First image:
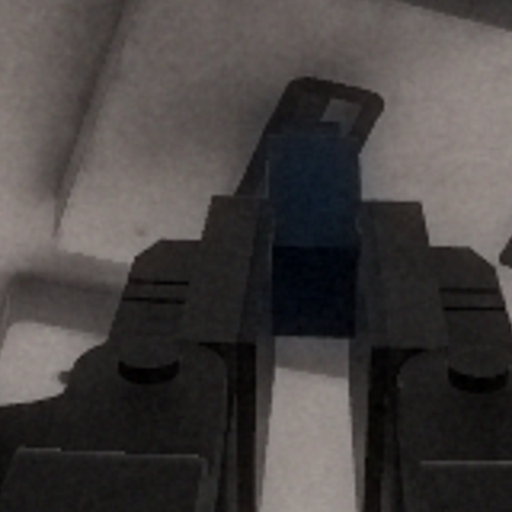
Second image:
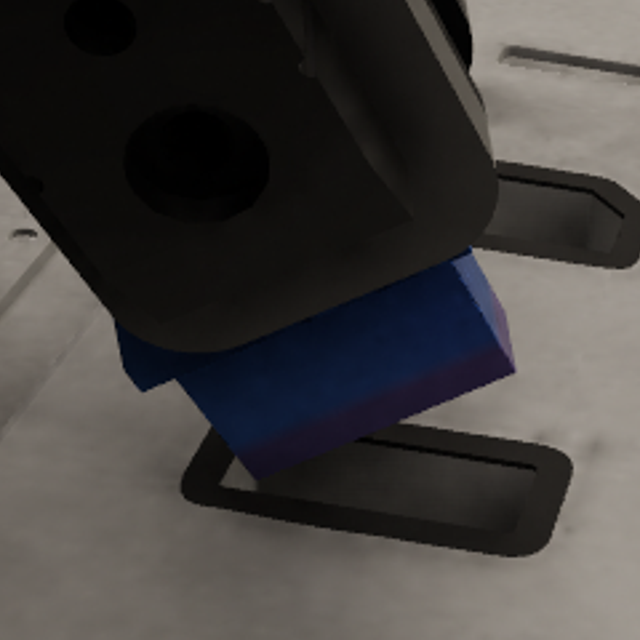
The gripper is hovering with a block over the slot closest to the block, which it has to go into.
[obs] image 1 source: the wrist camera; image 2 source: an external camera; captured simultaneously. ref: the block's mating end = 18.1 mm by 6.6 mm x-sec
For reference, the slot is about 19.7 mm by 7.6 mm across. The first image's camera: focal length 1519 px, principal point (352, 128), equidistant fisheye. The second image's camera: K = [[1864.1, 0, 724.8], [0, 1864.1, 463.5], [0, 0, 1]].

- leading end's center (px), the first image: (310, 195)
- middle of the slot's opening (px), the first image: (305, 156)
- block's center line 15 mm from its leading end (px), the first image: (312, 245)
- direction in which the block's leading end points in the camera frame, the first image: [-0.04, -0.31, 0.95]
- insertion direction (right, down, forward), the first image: [-0.07, -0.70, 0.71]
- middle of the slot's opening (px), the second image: (380, 475)
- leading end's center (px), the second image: (382, 396)
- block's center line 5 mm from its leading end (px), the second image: (345, 340)
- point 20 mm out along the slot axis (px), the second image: (377, 207)
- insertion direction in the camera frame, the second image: [-0.10, 0.79, 0.60]
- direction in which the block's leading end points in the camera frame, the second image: [0.34, 0.67, 0.66]
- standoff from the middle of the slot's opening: 6 mm
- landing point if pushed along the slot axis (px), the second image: (383, 472)
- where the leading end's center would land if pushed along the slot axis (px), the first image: (308, 157)

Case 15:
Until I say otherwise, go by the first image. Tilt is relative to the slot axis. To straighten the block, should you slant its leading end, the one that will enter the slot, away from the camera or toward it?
toward

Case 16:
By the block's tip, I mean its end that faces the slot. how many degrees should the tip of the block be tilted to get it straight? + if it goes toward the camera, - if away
+27°

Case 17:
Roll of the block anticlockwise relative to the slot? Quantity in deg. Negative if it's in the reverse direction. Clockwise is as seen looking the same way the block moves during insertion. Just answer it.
18

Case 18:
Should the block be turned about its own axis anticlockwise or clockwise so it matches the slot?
clockwise
